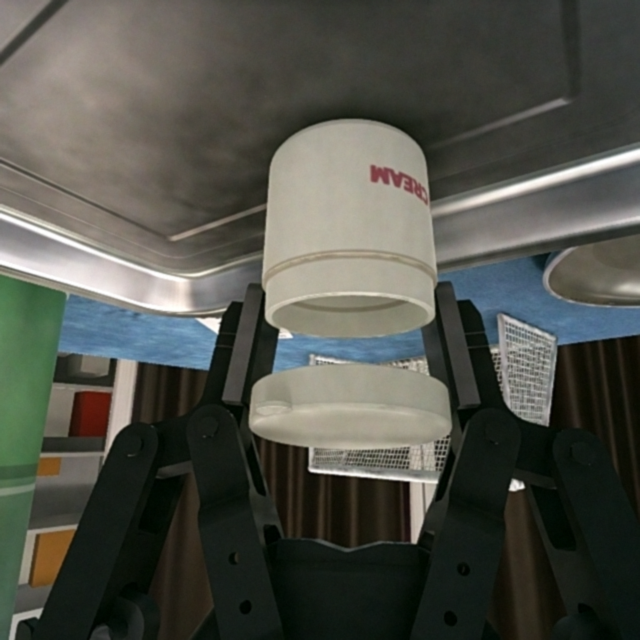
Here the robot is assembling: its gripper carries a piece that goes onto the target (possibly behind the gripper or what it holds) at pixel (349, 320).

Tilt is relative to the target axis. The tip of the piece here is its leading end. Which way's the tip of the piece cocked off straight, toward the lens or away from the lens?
Away

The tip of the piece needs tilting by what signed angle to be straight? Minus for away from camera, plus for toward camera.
+10°

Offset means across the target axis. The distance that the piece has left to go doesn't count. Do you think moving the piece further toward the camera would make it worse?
No

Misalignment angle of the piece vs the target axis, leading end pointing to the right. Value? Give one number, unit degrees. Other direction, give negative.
+1

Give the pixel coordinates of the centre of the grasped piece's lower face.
(348, 395)

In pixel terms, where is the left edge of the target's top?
(265, 321)

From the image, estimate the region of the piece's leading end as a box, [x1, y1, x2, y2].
[252, 362, 448, 417]

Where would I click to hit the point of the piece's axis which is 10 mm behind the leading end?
(348, 432)

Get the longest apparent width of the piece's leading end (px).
196 px

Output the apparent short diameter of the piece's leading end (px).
55 px

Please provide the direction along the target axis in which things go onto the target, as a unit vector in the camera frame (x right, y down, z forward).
[0.01, -0.96, 0.27]

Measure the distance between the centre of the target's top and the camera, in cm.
11.7 cm

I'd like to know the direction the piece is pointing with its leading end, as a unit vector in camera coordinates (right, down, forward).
[0.03, -0.90, 0.43]

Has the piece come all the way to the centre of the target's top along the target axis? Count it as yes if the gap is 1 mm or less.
No

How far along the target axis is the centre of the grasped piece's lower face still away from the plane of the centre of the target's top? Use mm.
19.5 mm

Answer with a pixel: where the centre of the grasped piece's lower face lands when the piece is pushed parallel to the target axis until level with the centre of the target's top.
(347, 327)

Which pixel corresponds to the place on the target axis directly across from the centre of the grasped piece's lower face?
(349, 392)
